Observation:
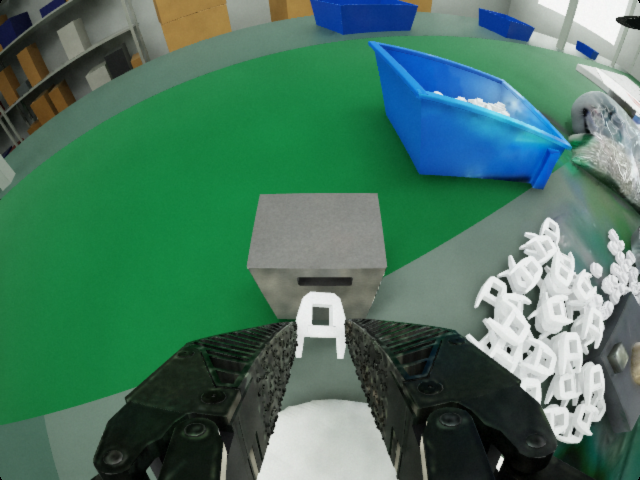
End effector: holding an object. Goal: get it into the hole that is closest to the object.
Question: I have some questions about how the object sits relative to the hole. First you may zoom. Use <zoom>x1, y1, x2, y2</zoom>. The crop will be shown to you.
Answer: <zoom>270, 250, 390, 370</zoom>
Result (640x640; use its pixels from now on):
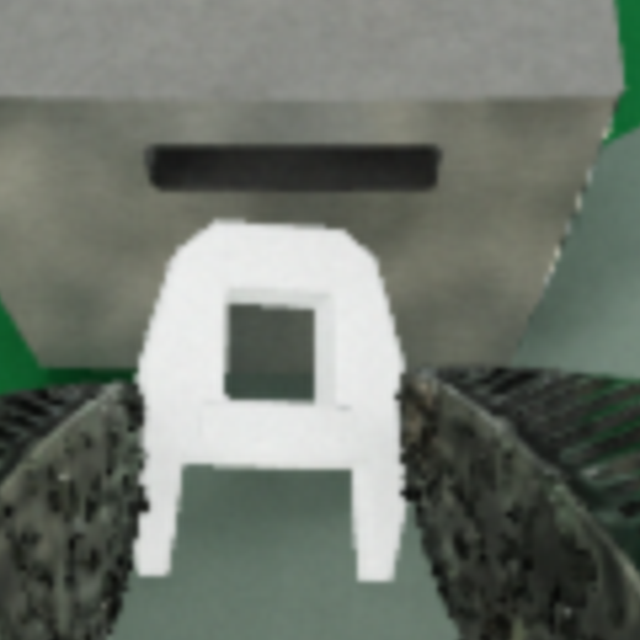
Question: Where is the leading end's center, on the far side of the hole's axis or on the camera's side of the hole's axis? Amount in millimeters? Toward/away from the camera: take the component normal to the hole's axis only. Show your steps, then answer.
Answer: Leading end at x=272, y=233, hole at x=292, y=169
Gap along the axis ≈ 4.5 mm
Pushed straight in, it lands at x=273, y=186
Its miss has a component of 17.3 px away from the camera
Scale that way ≈ 4.6 px/mm
Offset = 17.3 / 4.6 = 3.8 mm
So: Far side, 3.8 mm
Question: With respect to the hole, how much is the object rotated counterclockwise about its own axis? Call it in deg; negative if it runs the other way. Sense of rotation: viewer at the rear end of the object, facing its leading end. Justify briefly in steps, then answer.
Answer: Across its leading end, its midline runs from x=190, y=227 to x=353, y=238
Matched to the hole, that would run from x=189, y=232 to x=356, y=233
So it's rolled about 15° clockwise
So: -15
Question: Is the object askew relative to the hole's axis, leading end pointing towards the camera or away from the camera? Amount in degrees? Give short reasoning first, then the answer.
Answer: If it were straight, the object would be seen about 68° from end-on
It's seen about 76° from end-on
Its rear end leans 76 - 68 = 8° away from the camera, so its leading end points towards the camera
So: Towards, 8°
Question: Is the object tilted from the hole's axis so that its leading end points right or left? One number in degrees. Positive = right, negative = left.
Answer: 0
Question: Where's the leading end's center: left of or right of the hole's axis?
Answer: Left
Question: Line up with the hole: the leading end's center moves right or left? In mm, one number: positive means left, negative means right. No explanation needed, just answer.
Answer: -1.6
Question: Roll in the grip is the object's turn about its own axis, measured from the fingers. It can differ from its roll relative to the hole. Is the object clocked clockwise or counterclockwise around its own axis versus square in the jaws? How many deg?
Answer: Clockwise, 14°
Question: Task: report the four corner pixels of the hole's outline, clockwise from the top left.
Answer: x=140, y=144, x=443, y=144, x=435, y=190, x=152, y=190
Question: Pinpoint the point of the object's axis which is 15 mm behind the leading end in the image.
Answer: x=270, y=403
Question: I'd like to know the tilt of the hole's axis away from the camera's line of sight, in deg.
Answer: 66°
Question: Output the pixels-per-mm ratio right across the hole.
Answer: 11.6
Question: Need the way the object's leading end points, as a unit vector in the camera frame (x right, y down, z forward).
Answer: [0.01, -0.90, 0.43]
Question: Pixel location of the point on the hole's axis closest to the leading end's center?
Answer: x=291, y=217
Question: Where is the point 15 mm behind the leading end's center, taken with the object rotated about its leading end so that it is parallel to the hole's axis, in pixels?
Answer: x=269, y=399
